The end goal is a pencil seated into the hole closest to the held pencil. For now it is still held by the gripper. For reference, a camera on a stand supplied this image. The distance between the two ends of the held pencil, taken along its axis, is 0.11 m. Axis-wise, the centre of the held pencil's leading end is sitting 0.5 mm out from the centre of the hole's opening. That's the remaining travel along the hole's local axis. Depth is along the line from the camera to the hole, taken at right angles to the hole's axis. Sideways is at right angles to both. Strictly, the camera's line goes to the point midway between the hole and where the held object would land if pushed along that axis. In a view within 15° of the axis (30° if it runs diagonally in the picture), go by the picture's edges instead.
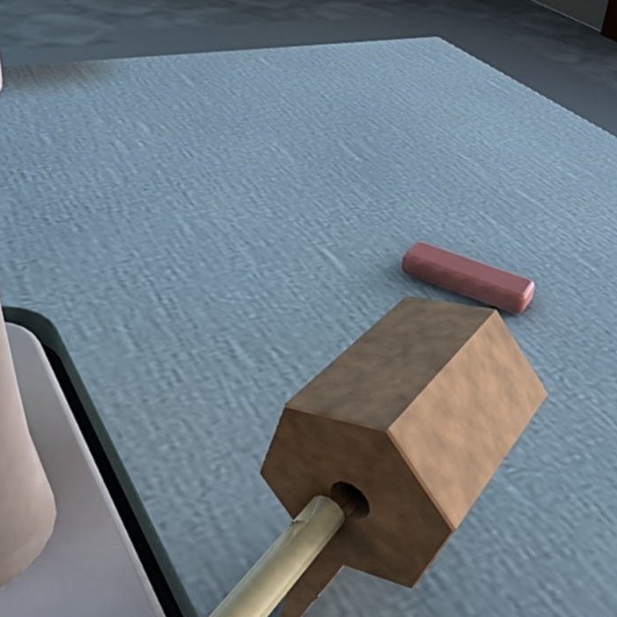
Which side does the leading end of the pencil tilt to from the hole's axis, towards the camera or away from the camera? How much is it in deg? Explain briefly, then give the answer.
If it were straight, the pencil would be seen about 56° from end-on
It's seen about 57° from end-on
Its tail end leans 57 - 56 = 1° away from the camera, so its leading end points towards the camera
Answer: 1 deg towards
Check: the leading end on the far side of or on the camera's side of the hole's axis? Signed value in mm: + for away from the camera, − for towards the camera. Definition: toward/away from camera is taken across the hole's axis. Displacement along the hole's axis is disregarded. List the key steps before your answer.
Leading end at (328, 510), hole at (349, 500)
Gap along the axis ≈ 0.5 mm
Pushed straight in, it lands at (329, 509)
Its miss has a component of 20.0 px away from the camera
Scale that way ≈ 3.06 px/mm
Offset = 20.0 / 3.06 = 6.5 mm
Answer: 6.5
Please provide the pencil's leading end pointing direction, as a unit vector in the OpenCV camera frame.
[0.46, -0.50, 0.74]
